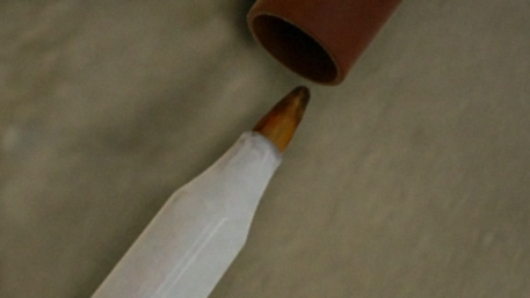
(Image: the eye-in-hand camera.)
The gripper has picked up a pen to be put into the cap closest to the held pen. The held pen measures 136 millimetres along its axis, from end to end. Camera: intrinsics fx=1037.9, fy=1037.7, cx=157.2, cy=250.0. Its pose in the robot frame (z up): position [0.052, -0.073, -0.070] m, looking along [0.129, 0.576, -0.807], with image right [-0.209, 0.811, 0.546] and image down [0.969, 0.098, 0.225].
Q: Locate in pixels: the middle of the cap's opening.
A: [294, 49]
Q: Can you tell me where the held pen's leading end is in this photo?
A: [306, 88]
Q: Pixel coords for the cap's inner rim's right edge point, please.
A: [335, 79]
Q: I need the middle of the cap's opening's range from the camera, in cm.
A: 9.8 cm
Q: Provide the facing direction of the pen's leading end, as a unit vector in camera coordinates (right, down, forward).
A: [0.59, -0.78, 0.23]
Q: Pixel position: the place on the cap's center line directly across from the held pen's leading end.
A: [285, 61]
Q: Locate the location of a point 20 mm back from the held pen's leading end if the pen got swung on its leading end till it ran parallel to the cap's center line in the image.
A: [181, 257]
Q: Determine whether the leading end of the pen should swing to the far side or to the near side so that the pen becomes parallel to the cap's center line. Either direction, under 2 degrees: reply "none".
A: Near side
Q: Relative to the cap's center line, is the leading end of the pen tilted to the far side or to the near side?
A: Far side
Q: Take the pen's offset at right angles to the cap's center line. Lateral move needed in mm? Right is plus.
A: -3 mm
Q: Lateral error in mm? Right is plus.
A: 3 mm
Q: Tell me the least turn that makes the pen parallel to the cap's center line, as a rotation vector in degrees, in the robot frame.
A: [2, 3, 3]
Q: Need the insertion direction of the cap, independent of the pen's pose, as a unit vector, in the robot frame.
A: [-0.87, 0.48, 0.03]
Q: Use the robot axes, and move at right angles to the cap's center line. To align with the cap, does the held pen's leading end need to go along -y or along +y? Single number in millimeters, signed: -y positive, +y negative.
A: 3
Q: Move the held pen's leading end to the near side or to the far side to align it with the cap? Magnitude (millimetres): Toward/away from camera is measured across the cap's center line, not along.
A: Near side, 2 mm
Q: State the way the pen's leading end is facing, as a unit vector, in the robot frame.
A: [-0.85, 0.53, -0.04]
